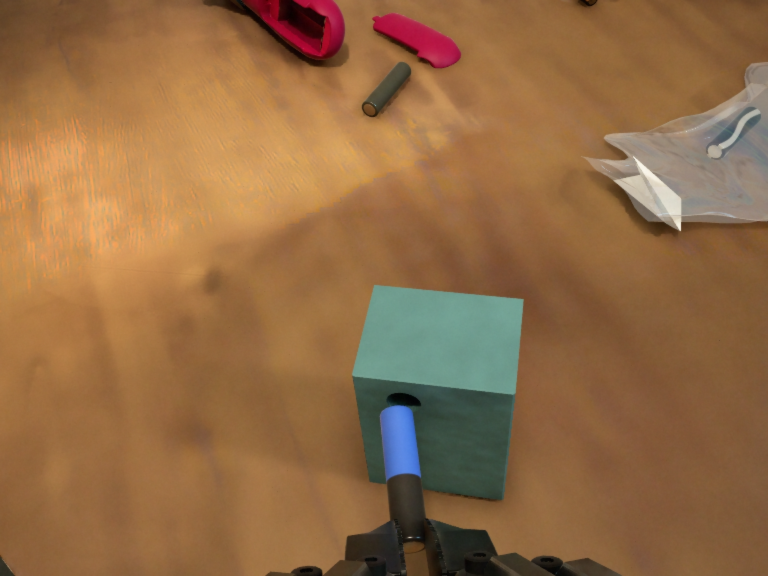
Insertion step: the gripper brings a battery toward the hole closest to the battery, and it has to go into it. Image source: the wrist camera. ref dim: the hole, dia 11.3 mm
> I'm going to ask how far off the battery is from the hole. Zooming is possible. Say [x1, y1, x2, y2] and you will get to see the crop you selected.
[280, 340, 450, 510]
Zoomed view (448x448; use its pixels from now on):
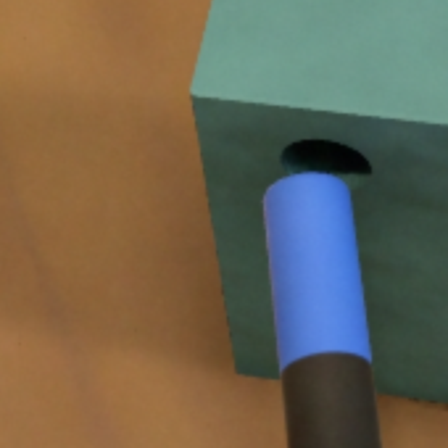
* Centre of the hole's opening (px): (325,165)
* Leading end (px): (305,186)
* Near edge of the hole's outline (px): (330,140)
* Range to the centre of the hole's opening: 25.8 cm
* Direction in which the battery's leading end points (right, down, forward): [-0.09, -0.76, 0.65]
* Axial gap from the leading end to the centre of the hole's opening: 5.0 mm
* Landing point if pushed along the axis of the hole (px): (312,151)
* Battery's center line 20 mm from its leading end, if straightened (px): (275,336)
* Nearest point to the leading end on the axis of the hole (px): (319,200)

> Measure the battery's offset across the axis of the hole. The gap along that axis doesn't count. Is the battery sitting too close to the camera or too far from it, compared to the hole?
Too close

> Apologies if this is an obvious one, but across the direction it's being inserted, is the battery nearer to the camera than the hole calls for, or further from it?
nearer

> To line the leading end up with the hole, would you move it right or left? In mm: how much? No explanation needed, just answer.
2.0 mm right

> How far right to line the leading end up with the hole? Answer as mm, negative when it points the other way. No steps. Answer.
2.0

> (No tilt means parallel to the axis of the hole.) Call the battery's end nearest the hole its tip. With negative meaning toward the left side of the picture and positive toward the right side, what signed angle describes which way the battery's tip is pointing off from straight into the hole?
-15°
